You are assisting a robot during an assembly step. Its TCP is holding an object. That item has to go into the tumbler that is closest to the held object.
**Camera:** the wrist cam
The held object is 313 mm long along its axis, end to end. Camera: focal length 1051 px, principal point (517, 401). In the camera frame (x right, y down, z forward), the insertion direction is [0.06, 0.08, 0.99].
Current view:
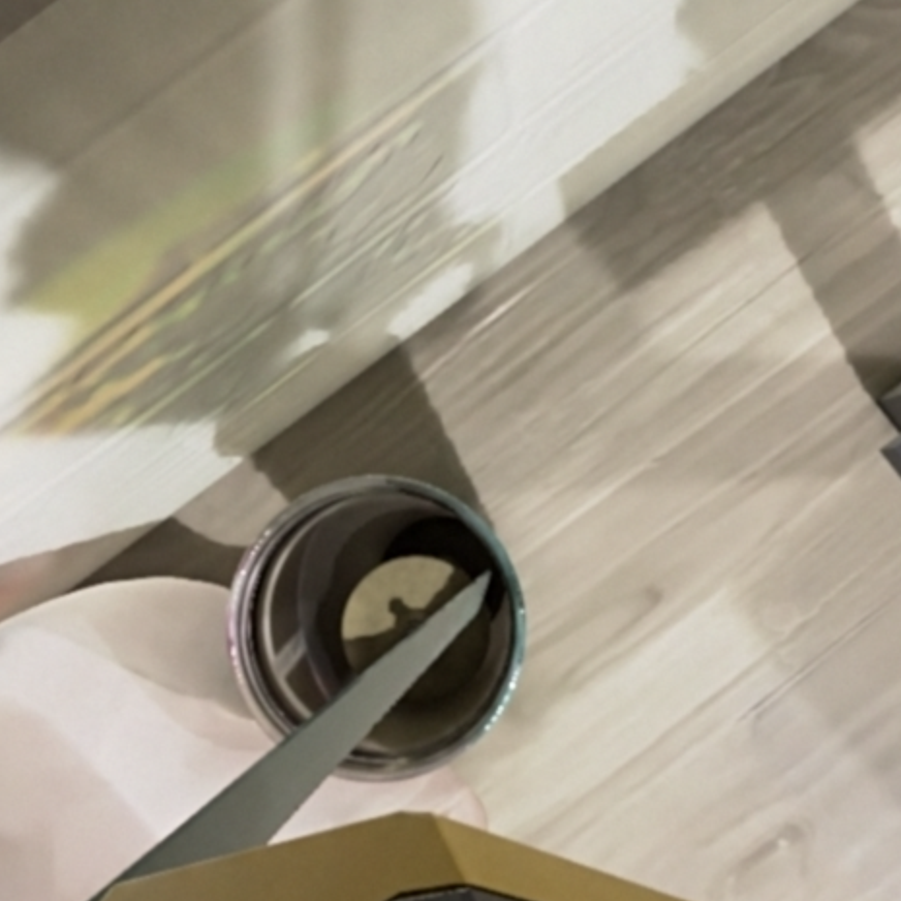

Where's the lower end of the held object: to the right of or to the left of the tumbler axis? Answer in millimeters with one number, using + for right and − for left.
+34.2
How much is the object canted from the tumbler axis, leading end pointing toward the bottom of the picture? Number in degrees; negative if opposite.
0
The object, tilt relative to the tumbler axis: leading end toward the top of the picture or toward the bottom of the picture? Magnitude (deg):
0°
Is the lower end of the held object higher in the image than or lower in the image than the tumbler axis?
Higher
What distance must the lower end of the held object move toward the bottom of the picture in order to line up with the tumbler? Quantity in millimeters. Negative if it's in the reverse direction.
+12.7
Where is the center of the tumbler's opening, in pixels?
(374, 627)
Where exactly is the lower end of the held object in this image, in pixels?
(484, 587)
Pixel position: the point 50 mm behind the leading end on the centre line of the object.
(464, 606)
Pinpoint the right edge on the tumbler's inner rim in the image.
(518, 629)
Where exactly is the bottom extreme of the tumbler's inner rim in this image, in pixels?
(372, 776)
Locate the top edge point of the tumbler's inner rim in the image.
(375, 483)
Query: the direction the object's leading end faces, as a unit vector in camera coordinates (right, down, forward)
[0.07, 0.08, 0.99]
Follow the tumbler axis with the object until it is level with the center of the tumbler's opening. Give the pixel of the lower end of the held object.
(485, 586)
